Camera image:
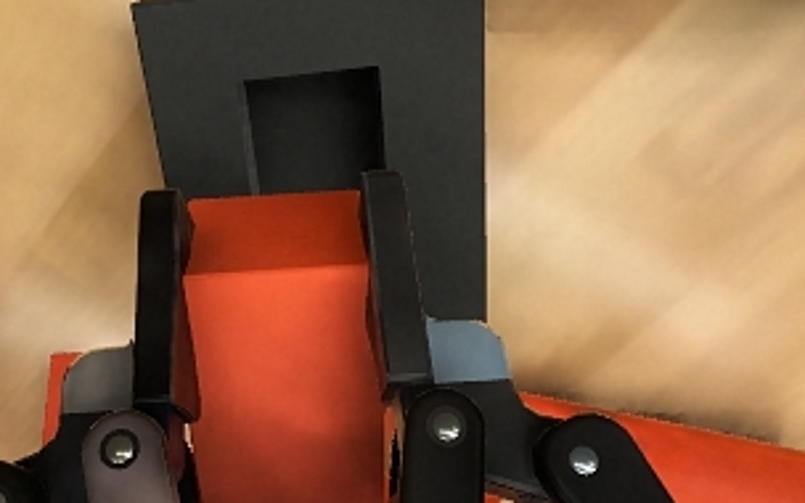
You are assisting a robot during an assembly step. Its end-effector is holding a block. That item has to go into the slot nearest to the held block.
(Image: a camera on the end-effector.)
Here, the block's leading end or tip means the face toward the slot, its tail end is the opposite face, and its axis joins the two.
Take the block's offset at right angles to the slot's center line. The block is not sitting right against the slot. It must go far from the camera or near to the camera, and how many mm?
Near to the camera, by 19 mm.
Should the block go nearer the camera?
Yes
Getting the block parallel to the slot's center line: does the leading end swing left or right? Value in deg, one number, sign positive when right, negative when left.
+3.6
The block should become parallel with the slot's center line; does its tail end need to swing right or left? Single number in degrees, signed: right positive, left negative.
-3.6
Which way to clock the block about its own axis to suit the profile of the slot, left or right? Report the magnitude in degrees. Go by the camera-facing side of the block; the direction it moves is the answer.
left, 3.6°
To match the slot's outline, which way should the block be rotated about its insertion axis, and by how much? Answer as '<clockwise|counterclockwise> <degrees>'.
counterclockwise 3.6
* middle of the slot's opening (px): (320, 212)
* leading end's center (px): (283, 341)
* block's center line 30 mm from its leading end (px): (287, 421)
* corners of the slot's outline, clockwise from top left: (234, 81), (379, 65), (396, 325), (271, 336)
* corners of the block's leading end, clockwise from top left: (188, 198), (358, 188), (362, 459), (221, 469)
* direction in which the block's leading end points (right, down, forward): [-0.05, -0.43, 0.90]
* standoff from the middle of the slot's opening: 39 mm
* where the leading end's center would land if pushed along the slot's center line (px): (288, 273)
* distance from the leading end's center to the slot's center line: 21 mm
